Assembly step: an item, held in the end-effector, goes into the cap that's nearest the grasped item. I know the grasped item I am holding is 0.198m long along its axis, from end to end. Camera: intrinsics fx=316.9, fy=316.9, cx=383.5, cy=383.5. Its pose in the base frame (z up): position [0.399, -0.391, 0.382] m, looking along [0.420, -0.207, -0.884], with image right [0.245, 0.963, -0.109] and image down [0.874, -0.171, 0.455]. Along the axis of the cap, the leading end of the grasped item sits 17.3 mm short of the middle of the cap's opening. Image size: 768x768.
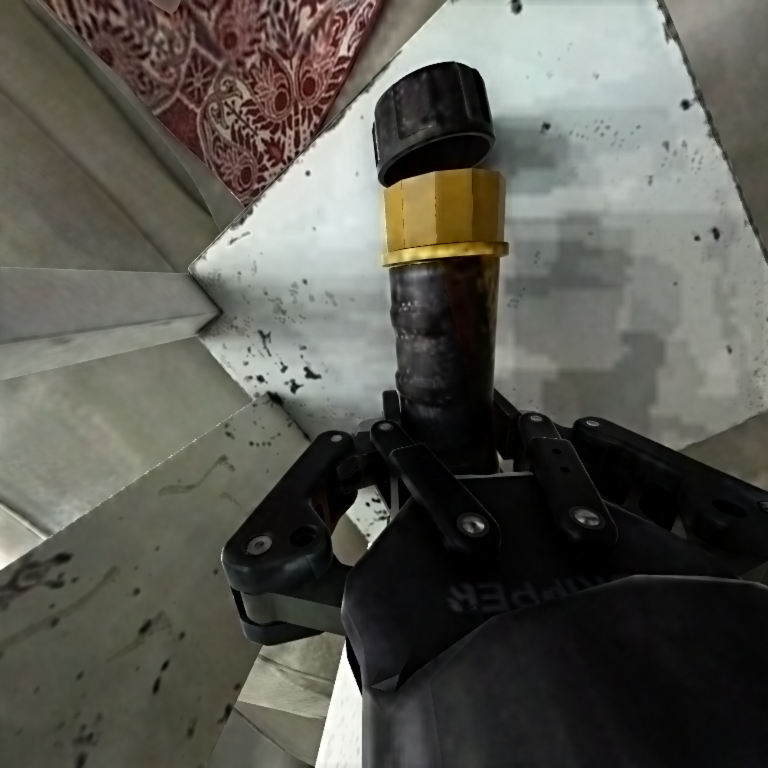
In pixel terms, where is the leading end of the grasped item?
[441, 189]

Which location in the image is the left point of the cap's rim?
[384, 182]

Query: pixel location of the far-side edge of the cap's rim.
[437, 182]

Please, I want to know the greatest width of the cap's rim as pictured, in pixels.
112 px

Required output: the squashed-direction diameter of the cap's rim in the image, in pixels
40 px

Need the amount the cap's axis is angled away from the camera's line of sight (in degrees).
71°

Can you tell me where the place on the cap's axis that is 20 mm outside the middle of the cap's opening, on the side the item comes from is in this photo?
[442, 213]

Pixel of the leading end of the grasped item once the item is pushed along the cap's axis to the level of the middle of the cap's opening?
[433, 138]

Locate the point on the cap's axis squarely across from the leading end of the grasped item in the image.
[441, 207]

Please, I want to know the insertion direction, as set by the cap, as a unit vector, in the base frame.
[-0.98, 0.00, -0.21]

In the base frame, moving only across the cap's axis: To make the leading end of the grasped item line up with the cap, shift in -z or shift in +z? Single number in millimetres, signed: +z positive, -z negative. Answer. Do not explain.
-25

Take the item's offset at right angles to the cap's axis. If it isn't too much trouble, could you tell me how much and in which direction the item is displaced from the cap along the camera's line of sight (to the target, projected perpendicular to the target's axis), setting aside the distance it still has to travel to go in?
26 mm toward the camera

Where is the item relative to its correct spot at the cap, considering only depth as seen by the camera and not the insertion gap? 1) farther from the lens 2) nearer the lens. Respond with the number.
2

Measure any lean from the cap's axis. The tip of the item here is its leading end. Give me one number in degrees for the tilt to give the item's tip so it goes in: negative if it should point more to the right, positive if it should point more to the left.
+9°

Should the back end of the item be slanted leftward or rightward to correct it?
It should be slanted rightward.

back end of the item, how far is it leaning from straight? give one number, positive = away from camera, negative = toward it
+2°

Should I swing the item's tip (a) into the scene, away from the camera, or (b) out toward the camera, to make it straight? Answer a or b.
a

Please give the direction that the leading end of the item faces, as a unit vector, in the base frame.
[-0.98, 0.15, -0.16]
